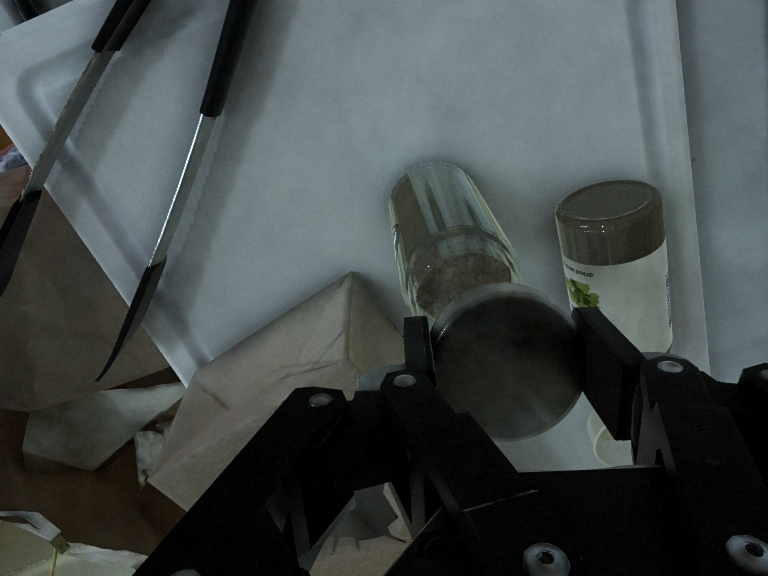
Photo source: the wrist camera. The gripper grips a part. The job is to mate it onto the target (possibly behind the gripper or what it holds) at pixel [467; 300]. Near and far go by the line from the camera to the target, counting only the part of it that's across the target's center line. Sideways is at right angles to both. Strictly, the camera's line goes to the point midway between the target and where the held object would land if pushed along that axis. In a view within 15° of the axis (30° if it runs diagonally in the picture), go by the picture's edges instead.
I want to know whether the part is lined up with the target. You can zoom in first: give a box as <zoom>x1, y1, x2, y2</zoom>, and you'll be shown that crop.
<zoom>330, 190, 660, 520</zoom>
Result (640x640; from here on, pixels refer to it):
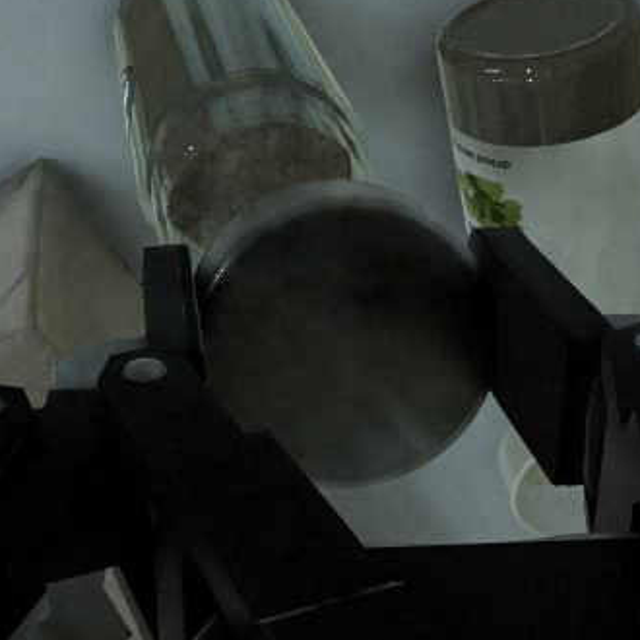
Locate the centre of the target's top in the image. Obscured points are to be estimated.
(267, 213)
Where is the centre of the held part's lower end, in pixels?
(329, 320)
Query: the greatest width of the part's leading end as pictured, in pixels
291 px
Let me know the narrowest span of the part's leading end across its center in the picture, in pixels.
274 px
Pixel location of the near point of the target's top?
(231, 120)
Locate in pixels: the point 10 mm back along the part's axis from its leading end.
(342, 340)
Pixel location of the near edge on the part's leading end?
(276, 189)
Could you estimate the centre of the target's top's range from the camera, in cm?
19.2 cm
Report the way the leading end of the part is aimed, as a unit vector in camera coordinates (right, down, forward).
[0.01, -0.18, 0.98]
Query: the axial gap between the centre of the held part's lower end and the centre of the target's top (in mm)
26 mm
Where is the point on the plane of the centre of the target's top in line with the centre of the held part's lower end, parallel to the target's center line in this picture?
(294, 231)
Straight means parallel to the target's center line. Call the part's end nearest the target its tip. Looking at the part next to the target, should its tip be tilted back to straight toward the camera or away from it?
Its tip should be tilted back toward the camera.
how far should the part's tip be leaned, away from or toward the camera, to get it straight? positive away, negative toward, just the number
-19°
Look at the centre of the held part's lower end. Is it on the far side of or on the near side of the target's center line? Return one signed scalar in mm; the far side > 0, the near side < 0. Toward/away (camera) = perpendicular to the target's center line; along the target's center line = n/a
5
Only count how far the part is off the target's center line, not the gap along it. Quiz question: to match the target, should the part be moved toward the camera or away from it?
Toward it
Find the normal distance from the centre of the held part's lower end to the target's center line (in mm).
6 mm
